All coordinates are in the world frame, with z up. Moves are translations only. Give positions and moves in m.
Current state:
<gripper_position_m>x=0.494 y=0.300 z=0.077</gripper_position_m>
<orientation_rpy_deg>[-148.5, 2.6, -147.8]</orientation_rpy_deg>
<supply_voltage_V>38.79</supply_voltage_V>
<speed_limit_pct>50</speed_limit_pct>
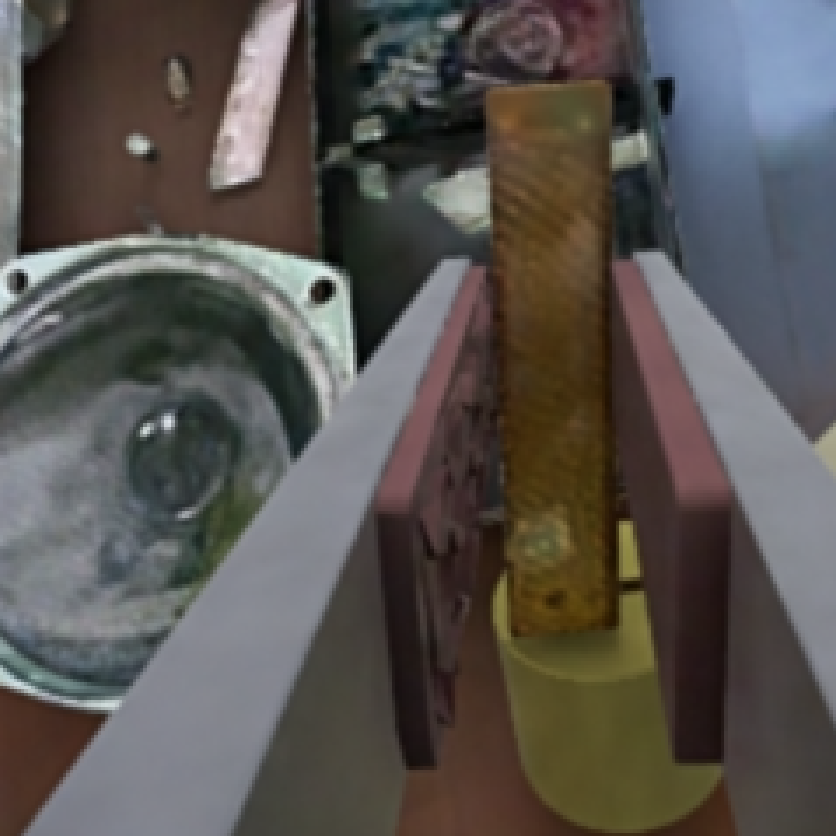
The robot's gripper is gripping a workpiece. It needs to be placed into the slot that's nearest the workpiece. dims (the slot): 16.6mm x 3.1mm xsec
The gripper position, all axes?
x=0.494 y=0.300 z=0.077
